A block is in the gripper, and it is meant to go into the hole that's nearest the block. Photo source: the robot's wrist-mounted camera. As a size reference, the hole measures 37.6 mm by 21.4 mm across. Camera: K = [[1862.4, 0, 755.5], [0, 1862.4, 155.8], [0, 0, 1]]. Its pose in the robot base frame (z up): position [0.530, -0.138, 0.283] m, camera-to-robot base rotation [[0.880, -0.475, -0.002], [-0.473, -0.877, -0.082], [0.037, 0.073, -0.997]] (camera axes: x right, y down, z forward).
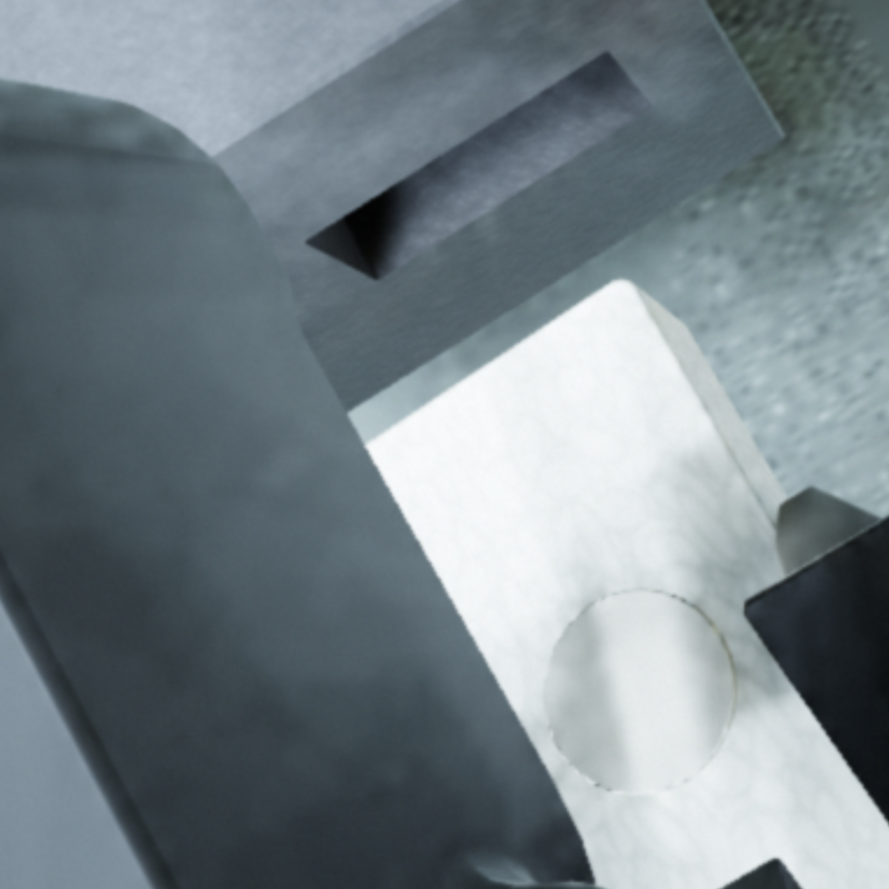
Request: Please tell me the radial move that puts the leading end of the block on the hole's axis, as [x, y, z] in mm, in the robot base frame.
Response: [8.7, -1.3, -4.6]
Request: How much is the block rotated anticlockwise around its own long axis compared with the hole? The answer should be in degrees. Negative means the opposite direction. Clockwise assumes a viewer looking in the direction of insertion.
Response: 1.3
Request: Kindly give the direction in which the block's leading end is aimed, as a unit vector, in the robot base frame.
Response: [-0.07, 0.89, -0.44]
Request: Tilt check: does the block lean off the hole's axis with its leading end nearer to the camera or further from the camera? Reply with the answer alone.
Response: further
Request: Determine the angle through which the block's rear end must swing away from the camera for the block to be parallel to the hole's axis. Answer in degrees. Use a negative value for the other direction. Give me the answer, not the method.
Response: 4.0
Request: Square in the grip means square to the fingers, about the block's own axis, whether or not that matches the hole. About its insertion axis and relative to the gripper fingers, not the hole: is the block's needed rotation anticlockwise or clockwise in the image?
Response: anticlockwise
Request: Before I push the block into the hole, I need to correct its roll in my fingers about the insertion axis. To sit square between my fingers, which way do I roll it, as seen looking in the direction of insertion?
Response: Counterclockwise
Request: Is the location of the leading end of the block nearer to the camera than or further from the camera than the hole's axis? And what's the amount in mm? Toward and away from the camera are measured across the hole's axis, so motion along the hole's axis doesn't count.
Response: 3 mm nearer
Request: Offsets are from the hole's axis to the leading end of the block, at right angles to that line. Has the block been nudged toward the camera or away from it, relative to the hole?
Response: Toward it
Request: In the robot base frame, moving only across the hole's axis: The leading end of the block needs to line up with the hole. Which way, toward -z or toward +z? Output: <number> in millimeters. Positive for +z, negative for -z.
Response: -5
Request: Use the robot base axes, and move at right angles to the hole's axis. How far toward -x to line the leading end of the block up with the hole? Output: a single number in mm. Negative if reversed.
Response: -9
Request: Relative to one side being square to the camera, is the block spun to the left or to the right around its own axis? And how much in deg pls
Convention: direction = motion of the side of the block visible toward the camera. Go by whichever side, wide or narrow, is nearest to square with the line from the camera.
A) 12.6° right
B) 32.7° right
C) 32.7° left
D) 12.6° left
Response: D
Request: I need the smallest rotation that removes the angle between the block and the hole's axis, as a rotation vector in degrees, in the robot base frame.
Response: [4, 0, 0]
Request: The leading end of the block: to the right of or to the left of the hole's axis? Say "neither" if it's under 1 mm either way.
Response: left
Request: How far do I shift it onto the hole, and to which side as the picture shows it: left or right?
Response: 9 mm to the right
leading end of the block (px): (506, 389)
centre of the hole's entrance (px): (486, 171)
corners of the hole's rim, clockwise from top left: (303, 242), (607, 50), (653, 107), (377, 280)
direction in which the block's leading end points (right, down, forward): [-0.50, -0.78, 0.37]
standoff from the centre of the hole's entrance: 24 mm
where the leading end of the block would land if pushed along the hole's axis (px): (404, 202)
